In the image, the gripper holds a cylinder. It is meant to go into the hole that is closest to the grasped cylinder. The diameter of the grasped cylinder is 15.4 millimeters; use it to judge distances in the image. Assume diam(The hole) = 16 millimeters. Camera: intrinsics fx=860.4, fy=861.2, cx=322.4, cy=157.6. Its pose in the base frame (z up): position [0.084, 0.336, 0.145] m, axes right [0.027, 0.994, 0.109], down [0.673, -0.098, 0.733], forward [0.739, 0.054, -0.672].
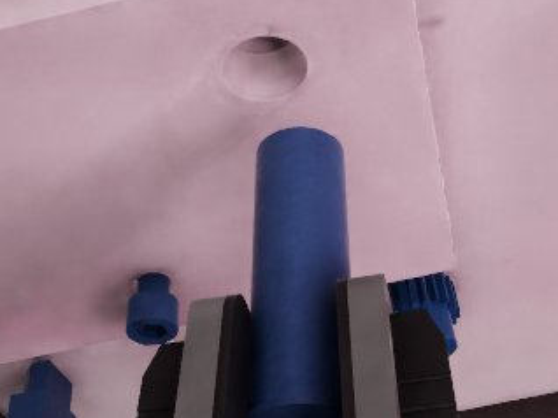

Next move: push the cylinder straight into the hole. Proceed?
No. Swing the cylinder's rear end 5° right and 2° towards the camera, pivoting on its leading end. Shift the cylinder 4.7 mm left. Then push it straight in.
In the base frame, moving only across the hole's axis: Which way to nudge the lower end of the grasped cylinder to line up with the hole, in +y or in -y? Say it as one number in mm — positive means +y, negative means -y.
-4.7
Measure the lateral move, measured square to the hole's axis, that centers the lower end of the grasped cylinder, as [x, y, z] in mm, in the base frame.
[0.3, -4.7, 0.0]
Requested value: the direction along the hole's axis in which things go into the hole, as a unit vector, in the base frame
[0.00, 0.00, -1.00]
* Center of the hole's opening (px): (264, 70)
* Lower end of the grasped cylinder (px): (300, 153)
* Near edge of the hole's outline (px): (260, 37)
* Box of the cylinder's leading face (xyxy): [255, 123, 344, 180]
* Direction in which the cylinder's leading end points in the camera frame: [-0.02, -0.77, 0.64]
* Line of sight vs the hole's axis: 42°
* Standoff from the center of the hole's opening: 22.7 mm
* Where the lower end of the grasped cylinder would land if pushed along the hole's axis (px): (289, 66)
